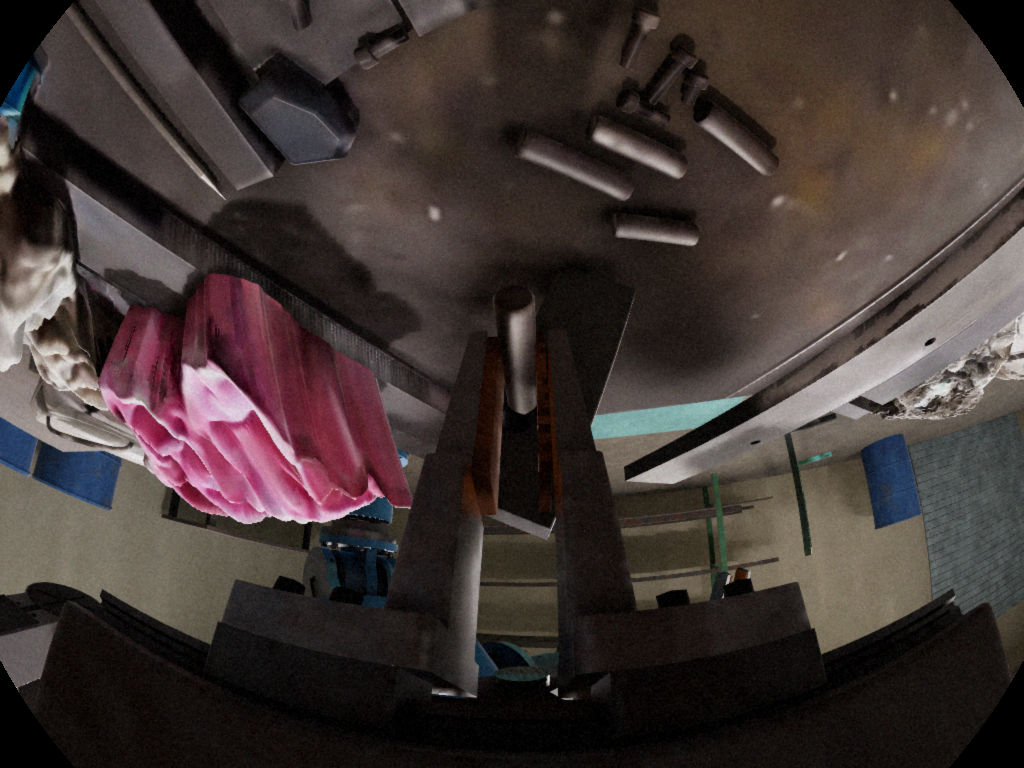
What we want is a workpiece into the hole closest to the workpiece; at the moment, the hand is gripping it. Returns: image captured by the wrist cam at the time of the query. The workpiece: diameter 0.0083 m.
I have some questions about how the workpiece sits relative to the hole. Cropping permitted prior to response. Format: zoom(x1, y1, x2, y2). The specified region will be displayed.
zoom(460, 320, 580, 440)
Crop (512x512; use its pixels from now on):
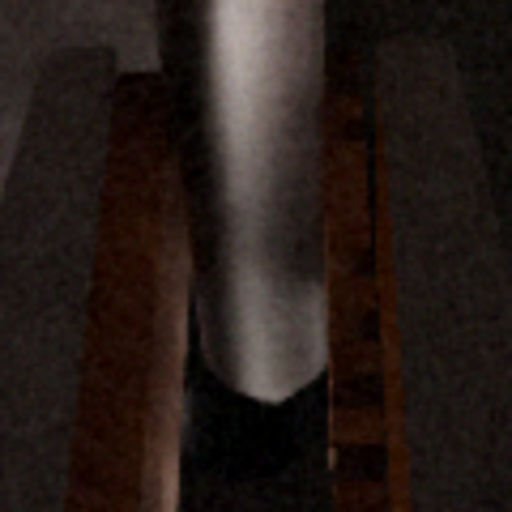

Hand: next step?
Swing the workpiece's tail end 7 degrees to the near side, pivoting on its leading end. Shift the workpiece 1.9 mm left. Then slide it straight in.
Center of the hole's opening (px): (246, 417)
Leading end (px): (271, 388)
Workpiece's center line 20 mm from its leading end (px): (255, 208)
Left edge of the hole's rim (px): (178, 423)
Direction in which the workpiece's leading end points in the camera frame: [0.07, 0.57, 0.82]
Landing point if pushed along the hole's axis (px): (273, 416)
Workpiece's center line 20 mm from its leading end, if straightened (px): (262, 243)
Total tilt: 7 degrees
